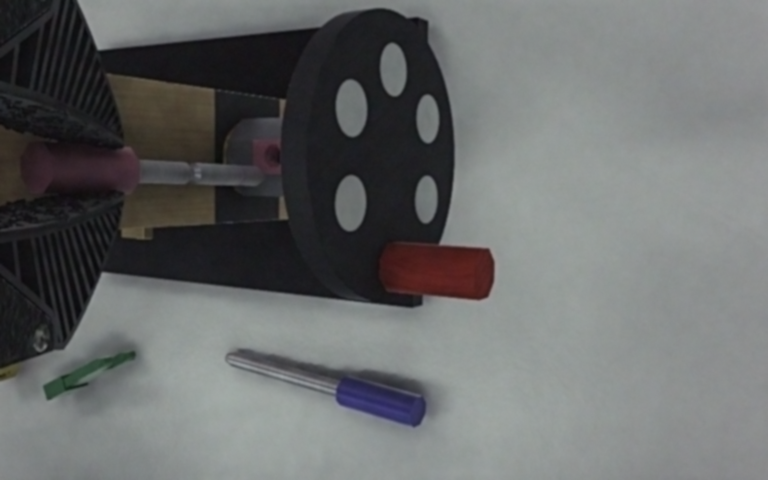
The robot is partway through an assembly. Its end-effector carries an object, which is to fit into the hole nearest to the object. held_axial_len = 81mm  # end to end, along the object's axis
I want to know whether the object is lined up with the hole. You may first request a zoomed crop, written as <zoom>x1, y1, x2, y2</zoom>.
<zoom>190, 100, 310, 220</zoom>
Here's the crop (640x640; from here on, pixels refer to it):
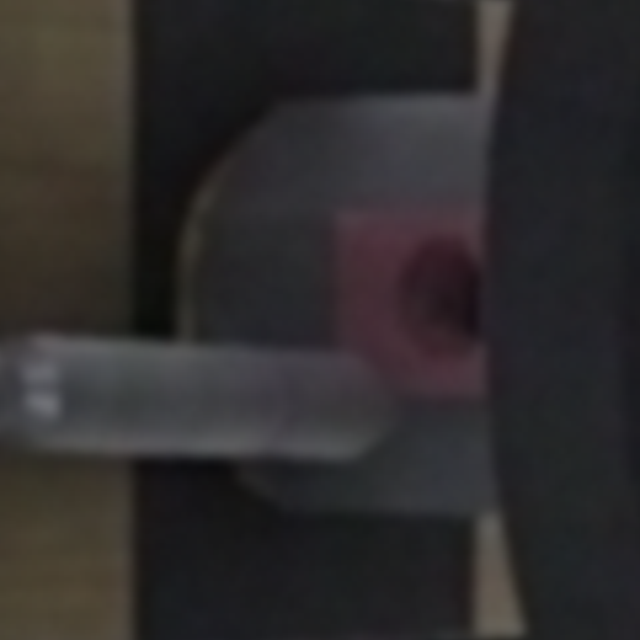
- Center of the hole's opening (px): (441, 303)
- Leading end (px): (384, 407)
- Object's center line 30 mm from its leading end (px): (24, 392)
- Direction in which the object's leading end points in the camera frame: [0.51, -0.04, 0.86]
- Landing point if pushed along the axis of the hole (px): (416, 407)
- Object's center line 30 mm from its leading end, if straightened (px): (21, 402)

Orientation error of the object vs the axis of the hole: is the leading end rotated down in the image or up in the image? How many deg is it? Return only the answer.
Down, 1.0 deg

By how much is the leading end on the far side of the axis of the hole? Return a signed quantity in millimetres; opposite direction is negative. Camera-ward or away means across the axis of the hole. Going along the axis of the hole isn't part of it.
1.9

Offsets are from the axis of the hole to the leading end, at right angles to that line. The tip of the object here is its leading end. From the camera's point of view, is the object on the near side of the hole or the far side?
The far side.

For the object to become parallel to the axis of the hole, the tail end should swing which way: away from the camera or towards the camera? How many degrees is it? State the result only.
Away, 0.5 deg
